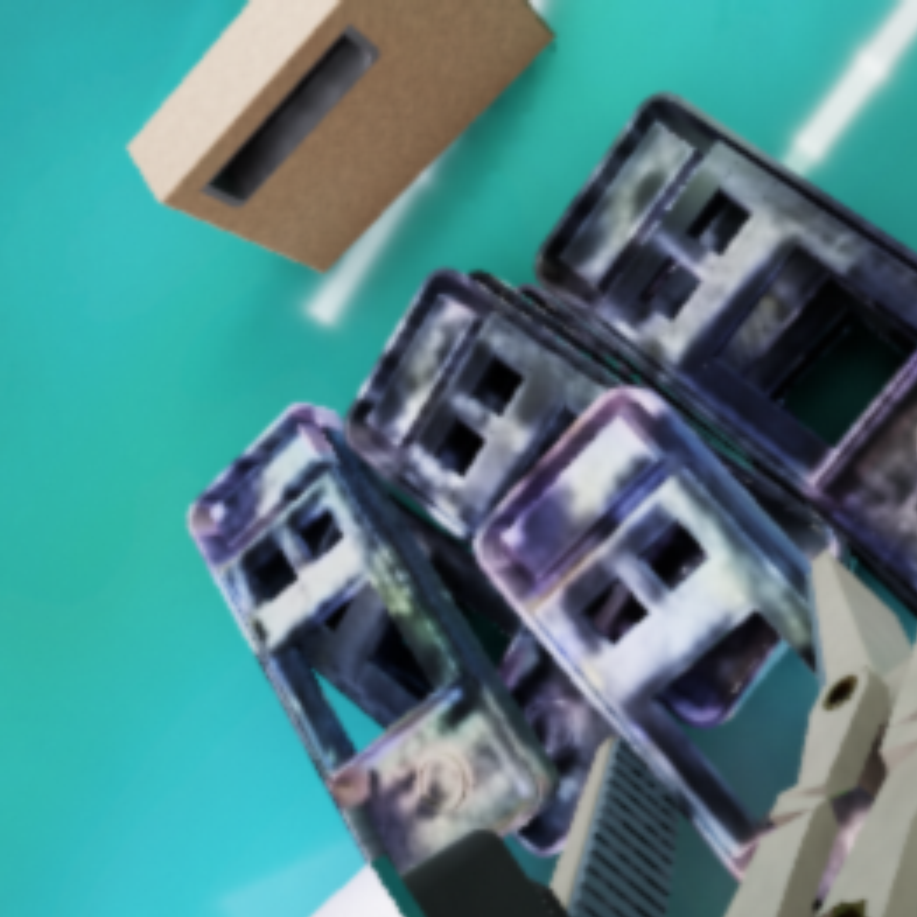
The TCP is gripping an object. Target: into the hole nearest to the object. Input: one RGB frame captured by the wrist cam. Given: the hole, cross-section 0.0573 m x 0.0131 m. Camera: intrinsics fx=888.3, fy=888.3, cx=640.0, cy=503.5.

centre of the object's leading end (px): (550, 460)
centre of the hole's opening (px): (291, 122)
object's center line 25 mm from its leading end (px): (621, 543)
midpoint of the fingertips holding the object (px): (740, 678)
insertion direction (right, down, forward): [-0.56, -0.79, 0.26]
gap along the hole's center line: 132.8 mm
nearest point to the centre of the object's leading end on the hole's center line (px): (540, 493)
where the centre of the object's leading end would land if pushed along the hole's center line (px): (284, 71)
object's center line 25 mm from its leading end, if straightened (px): (610, 549)
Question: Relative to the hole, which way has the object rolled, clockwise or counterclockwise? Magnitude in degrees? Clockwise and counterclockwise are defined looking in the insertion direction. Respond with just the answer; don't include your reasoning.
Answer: 5.6° counterclockwise
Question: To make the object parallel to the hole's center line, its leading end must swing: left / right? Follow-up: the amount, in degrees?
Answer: 6.2° right
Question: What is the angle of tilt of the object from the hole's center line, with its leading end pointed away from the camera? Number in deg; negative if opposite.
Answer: -4.7
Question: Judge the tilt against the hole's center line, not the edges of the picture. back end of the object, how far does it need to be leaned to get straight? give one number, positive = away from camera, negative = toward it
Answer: -4.7°
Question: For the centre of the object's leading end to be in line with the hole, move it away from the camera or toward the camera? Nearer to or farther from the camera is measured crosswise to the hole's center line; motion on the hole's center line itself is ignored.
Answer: away
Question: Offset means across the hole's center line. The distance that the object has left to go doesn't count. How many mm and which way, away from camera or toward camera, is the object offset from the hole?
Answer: 15.2 mm toward the camera.
